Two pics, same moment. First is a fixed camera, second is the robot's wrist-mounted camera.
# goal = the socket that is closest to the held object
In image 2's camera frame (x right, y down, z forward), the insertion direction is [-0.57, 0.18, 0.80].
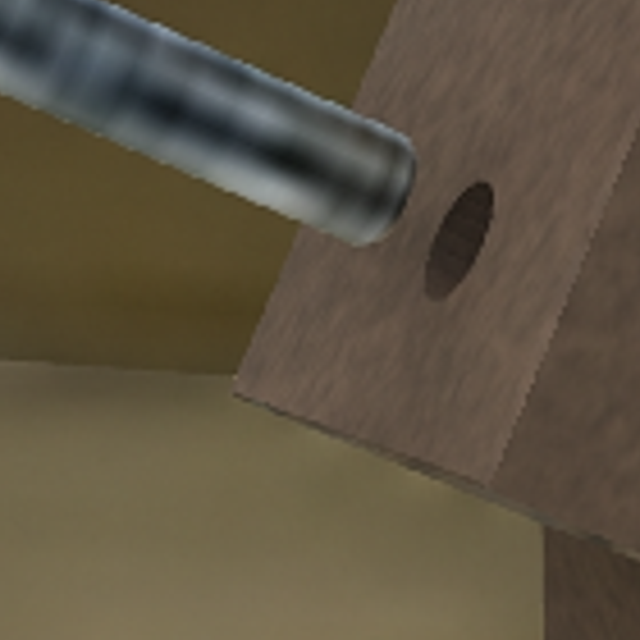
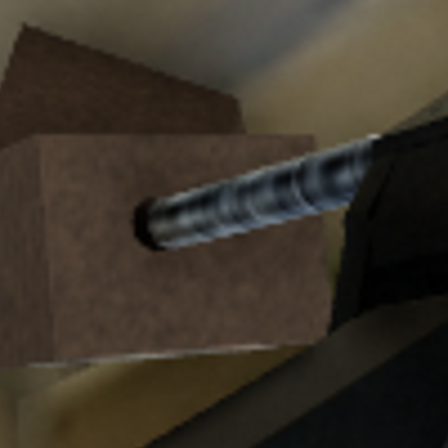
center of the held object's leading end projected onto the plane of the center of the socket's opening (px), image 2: [148, 229]
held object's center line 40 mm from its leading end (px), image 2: [326, 180]
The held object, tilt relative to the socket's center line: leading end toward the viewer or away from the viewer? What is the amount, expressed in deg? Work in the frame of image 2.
toward, 4°
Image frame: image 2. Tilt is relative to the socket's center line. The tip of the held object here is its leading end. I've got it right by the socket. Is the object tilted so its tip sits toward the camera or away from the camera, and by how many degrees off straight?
Tip toward the camera, 4°
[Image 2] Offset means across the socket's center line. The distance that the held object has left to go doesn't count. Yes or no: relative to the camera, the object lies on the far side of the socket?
No
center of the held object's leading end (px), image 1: [395, 197]
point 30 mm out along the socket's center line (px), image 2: [257, 195]
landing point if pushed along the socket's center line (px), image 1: [471, 231]
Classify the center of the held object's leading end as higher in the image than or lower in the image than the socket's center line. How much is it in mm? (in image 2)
lower, 0.4 mm
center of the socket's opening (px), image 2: [156, 224]
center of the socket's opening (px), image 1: [458, 240]
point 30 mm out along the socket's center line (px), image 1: [43, 51]
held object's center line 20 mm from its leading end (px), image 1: [110, 72]
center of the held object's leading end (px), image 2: [165, 224]
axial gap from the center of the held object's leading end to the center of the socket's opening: 5.8 mm
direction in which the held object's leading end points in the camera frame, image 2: [-0.62, 0.19, 0.76]
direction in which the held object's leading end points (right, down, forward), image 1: [0.84, 0.38, 0.38]
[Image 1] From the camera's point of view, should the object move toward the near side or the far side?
Toward the far side.
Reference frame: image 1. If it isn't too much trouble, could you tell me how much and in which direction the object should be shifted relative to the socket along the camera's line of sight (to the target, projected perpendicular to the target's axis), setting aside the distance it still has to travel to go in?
1.5 mm away from the camera
